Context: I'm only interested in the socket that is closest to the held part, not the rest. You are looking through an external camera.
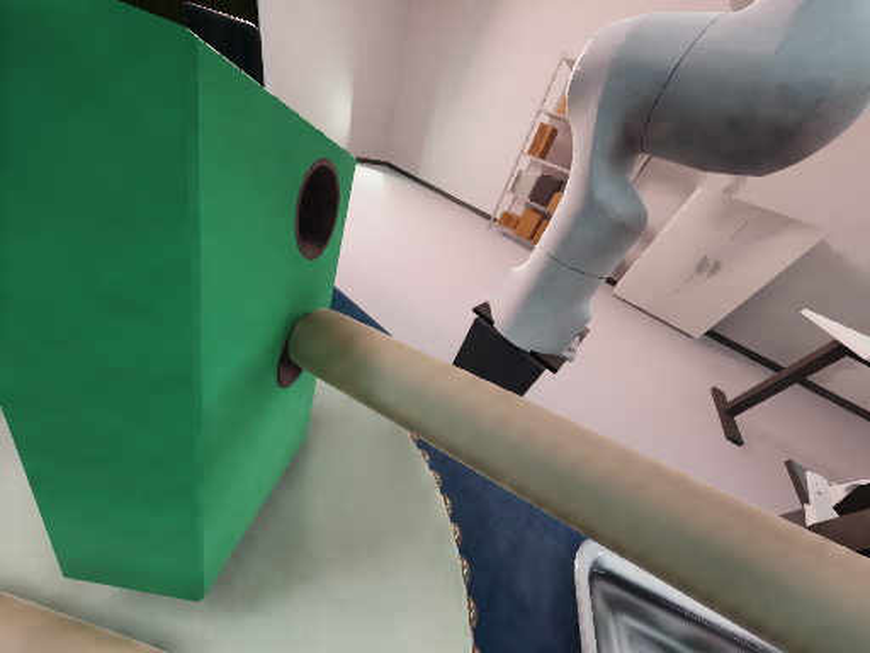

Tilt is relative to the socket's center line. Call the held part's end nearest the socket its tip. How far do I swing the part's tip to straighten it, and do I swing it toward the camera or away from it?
23°, toward the camera

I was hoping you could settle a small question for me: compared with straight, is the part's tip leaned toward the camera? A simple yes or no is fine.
No

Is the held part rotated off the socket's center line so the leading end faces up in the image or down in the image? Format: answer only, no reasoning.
up

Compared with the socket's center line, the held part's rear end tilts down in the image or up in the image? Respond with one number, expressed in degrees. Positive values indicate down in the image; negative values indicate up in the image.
10

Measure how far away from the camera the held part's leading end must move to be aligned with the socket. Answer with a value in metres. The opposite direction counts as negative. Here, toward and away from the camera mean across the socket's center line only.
0.0054

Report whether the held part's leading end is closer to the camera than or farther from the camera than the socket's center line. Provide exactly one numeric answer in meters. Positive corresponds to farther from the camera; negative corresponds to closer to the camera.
-0.0054

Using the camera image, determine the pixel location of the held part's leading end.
[310, 334]

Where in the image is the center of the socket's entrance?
[300, 349]

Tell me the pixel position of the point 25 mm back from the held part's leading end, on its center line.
[388, 375]

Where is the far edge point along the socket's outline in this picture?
[311, 351]

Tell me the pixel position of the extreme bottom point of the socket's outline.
[286, 383]

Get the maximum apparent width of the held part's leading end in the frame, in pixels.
59

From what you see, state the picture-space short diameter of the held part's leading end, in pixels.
40

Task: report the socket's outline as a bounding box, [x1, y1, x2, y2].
[279, 316, 316, 383]

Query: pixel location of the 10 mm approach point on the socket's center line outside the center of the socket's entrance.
[335, 359]

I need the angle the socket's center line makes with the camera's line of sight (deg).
71

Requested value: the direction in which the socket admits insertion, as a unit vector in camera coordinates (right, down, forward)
[-0.95, -0.30, -0.10]

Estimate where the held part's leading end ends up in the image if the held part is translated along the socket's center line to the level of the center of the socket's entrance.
[299, 330]
